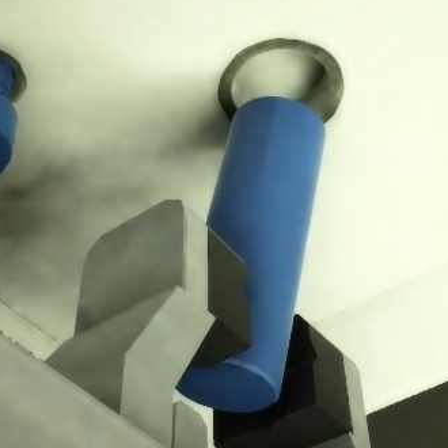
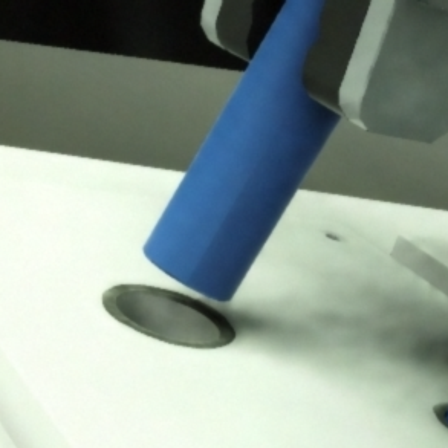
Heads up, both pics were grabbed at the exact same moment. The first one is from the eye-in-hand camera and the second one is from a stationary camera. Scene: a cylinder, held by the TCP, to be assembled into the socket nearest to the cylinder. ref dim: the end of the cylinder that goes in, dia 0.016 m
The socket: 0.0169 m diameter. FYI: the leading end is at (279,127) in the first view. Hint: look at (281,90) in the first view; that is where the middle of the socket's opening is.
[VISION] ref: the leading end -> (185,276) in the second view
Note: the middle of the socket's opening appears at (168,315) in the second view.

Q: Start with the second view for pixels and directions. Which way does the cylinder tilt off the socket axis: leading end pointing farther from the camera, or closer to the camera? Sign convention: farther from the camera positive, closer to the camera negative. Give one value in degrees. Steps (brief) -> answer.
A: If it were straight, the cylinder would be seen about 71° from end-on
It's seen about 80° from end-on
Its back end leans 80 - 71 = 9° farther from the camera, so its leading end points closer to the camera
Answer: -9
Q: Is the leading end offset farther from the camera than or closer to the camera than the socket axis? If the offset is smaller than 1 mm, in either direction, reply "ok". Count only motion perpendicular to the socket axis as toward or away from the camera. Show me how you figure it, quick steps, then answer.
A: The second view: leading end at (185,276), socket at (168,315)
The first view: leading end at (279,127), socket at (281,90)
Let g be the gap along the axis, d the offset away from the second view's camera, and s the offset to the right in the second view
s ≈ 0.6 mm
In the second view it looks 6.6 mm out along the axis: 0.93 g + 0.36 d = 6.6
In the first view it looks 6.1 mm out along the axis: 0.6 g + 0.8 d - 0.08 s = 6.1
Solving: g = 5.8 mm, d = 3.3 mm
Answer: Farther
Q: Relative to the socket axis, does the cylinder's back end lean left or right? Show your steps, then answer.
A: Leading end at (185,276)
30 mm back along its center line: (284,106)
If it were straight, that would be at (245,91)
The difference has a component of 42.9 px right
At about 6.74 px/mm, that's 42.9 / 6.74 = 6.4 mm
Its back end leans asin(6.4 / 30) = 12° that way, so its leading end points left
Answer: Right
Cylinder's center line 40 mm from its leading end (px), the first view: (236,332)
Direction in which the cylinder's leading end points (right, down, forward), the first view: [0.18, -0.77, 0.61]
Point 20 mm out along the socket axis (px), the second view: (207,195)
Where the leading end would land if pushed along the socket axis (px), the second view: (174,308)
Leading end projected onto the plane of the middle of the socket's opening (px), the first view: (277,107)
